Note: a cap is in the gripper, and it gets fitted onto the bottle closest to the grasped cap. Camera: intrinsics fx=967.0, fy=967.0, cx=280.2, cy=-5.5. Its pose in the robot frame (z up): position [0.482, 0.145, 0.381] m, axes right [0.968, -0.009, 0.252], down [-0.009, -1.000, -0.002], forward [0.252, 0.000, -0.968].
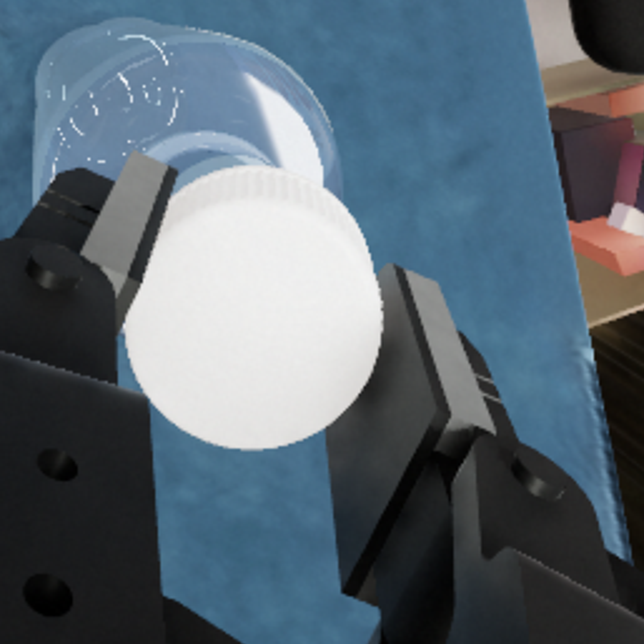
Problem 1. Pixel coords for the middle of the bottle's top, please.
[203, 225]
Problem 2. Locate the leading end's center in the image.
[252, 283]
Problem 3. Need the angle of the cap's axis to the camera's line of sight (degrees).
19
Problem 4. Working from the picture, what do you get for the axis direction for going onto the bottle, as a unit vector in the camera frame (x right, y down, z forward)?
[-0.25, 0.00, 0.97]
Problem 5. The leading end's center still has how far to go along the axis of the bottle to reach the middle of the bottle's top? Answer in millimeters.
35.4 mm
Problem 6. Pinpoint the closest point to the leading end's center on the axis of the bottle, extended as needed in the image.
[249, 286]
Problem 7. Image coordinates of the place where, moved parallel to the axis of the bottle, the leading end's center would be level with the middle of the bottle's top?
[206, 223]
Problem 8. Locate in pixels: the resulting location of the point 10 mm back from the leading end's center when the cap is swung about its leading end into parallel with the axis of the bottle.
[271, 306]
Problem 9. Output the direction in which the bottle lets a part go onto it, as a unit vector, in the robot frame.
[0.00, 0.00, -1.00]
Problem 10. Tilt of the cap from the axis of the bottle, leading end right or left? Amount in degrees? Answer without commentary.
12° right
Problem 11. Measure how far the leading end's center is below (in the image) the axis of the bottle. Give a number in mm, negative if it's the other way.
-0.3
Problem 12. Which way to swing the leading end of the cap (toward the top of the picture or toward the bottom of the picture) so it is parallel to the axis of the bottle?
down
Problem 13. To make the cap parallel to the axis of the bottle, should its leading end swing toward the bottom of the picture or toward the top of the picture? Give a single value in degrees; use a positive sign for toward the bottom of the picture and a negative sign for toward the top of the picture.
+3
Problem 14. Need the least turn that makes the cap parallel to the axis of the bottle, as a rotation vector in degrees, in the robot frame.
[-3, 12, 0]
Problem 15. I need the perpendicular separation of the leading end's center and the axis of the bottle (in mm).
0.6
